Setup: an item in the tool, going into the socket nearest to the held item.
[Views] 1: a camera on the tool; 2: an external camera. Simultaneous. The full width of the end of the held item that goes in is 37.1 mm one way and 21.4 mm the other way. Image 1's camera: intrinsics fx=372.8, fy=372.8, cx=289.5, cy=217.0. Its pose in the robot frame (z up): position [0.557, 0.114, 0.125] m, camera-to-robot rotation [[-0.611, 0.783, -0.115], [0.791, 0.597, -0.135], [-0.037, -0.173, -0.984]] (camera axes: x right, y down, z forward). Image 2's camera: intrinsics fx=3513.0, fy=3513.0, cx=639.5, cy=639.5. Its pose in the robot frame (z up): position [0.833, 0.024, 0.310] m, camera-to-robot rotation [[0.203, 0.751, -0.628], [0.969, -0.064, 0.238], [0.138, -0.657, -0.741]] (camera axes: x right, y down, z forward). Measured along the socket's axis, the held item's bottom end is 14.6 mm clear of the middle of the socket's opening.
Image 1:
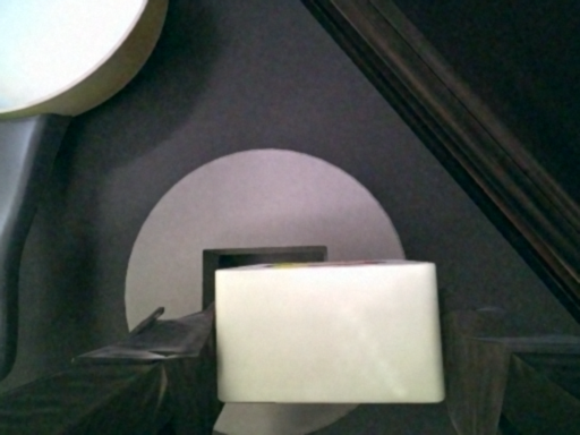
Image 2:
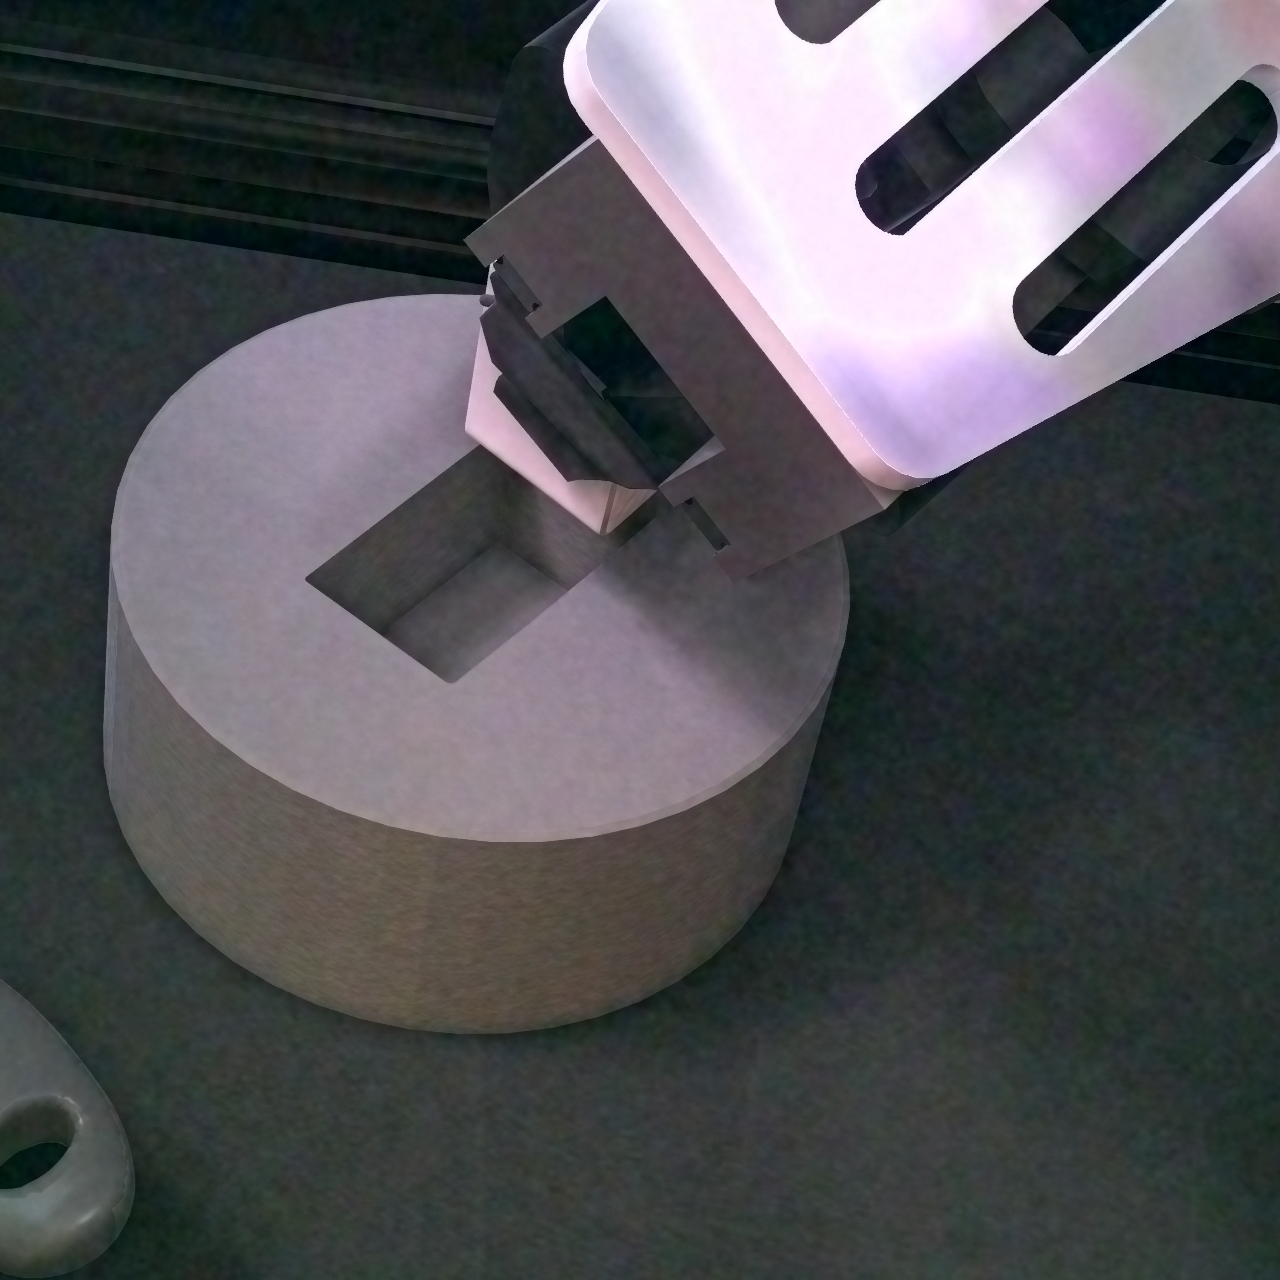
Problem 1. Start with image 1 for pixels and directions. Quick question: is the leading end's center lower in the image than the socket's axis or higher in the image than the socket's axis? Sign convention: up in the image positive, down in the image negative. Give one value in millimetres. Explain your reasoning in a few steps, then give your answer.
Leading end at (329, 302), socket at (265, 284)
Gap along the axis ≈ 14.6 mm
Pushed straight in, it lands at (326, 299)
Its miss has a component of 14.9 px down in the image
Scale that way ≈ 3.41 px/mm
Offset = 14.9 / 3.41 = 4.4 mm
Final answer: -4.4

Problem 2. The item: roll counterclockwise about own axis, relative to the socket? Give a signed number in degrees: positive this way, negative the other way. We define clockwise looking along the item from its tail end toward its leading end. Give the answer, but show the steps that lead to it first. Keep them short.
Across its leading end, its midline runs from (260, 303) to (402, 300)
Matched to the socket, that would run from (260, 303) to (402, 300)
So it's rolled about 0°
Final answer: 0

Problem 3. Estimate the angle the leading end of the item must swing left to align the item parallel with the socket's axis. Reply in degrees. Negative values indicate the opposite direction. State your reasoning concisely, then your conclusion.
Leading end at (329, 302)
30 mm back along its center line: (328, 325)
If it were straight, that would be at (341, 310)
The difference has a component of 13.2 px left
At about 5.6 px/mm, that's 13.2 / 5.6 = 2.4 mm
Its tail end leans asin(2.4 / 30) = 5° that way, so its leading end points right
Final answer: 5

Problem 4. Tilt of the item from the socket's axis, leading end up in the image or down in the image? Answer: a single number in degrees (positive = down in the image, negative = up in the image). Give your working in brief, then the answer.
Leading end at (329, 302)
30 mm back along its center line: (328, 325)
If it were straight, that would be at (341, 310)
The difference has a component of 15.2 px down in the image
At about 5.76 px/mm, that's 15.2 / 5.76 = 2.6 mm
Its tail end leans asin(2.6 / 30) = 5° that way, so its leading end points up in the image
Final answer: -5

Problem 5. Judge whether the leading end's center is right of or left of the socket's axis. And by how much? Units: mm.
Right, 18.3 mm

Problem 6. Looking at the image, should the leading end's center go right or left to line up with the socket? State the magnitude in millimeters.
Left, 18.3 mm

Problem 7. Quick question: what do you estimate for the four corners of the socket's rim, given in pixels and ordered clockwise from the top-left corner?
(202, 249), (327, 245), (330, 321), (201, 325)

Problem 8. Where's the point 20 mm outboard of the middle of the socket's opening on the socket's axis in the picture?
(257, 285)

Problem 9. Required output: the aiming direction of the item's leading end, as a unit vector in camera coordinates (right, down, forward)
[0.12, 0.09, 0.99]

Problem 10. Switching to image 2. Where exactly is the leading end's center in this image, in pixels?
(632, 403)

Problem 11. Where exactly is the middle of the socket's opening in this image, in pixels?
(485, 546)

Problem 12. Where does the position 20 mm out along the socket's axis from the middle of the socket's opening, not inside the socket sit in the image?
(504, 425)

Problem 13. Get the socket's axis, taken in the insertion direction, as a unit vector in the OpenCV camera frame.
[-0.14, 0.66, 0.74]

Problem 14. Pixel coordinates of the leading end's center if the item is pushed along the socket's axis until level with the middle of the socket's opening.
(615, 490)

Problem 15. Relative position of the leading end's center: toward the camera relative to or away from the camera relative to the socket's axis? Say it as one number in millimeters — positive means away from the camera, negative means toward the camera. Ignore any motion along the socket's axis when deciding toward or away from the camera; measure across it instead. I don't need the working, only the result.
12.6
